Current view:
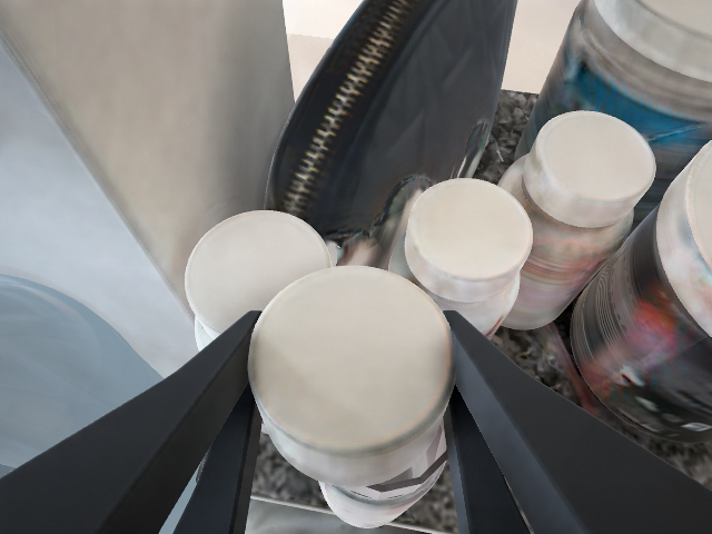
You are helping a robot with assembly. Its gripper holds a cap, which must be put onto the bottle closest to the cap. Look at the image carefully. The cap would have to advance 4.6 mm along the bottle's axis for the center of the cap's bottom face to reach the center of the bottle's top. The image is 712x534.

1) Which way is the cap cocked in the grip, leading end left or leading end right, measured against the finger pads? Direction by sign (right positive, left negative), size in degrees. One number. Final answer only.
-1
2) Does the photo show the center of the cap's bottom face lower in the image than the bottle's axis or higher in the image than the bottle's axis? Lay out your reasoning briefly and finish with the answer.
Leading end at (352, 394), bottle at (384, 410)
Gap along the axis ≈ 4.6 mm
Pushed straight on, it lands at (352, 399)
Its miss has a component of 11.1 px up in the image
Scale that way ≈ 4.42 px/mm
Offset = 11.1 / 4.42 = 2.5 mm
=> Higher
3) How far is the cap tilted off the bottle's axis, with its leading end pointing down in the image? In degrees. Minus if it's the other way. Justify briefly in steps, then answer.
Leading end at (352, 394)
20 mm back along its center line: (352, 352)
If it were straight, that would be at (353, 365)
The difference has a component of 13.6 px up in the image
At about 5.1 px/mm, that's 13.6 / 5.1 = 2.7 mm
Its tail end leans asin(2.7 / 20) = 8° that way, so its leading end points down in the image
=> +8
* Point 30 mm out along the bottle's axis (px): (394, 370)
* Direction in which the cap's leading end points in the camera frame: [0.00, 0.59, 0.81]
